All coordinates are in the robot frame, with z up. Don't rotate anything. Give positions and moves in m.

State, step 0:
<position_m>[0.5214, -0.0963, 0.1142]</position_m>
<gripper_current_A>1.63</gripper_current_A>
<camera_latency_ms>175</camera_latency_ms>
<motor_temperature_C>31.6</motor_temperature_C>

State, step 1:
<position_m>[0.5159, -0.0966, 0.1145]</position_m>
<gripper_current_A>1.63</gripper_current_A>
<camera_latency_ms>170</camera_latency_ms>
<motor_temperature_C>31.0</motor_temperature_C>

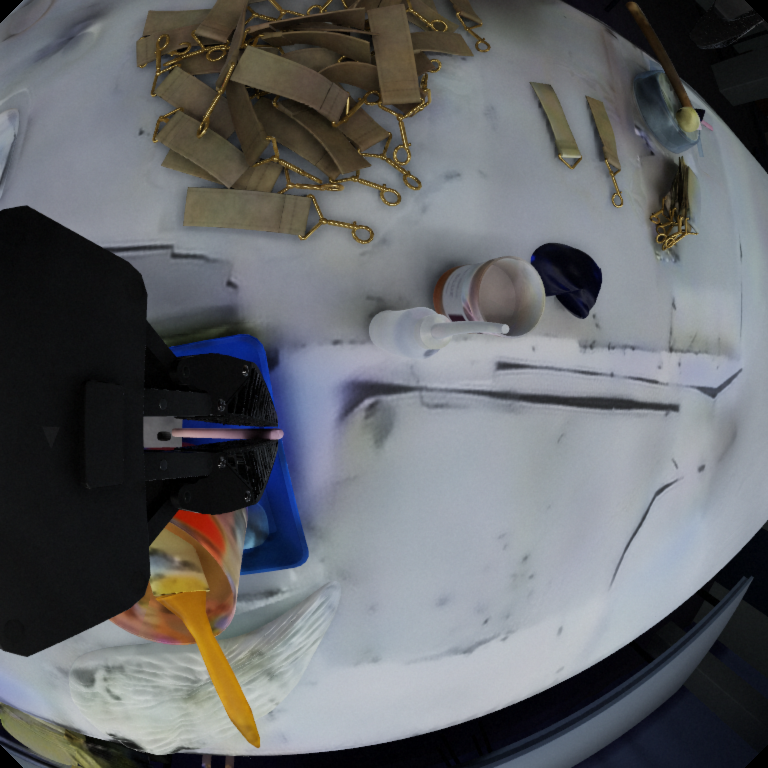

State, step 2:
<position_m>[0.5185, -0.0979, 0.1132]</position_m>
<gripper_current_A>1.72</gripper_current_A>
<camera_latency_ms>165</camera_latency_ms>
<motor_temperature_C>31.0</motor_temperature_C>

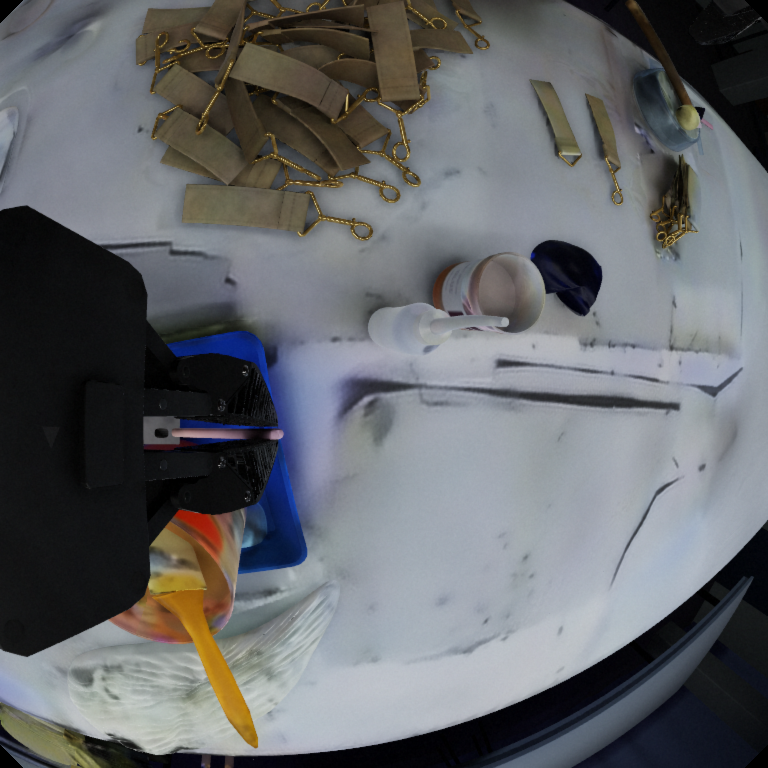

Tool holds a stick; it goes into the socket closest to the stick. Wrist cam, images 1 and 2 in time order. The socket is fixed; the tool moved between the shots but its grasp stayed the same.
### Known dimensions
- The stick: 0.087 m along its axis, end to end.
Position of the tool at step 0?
[0.5214, -0.0963, 0.1142]
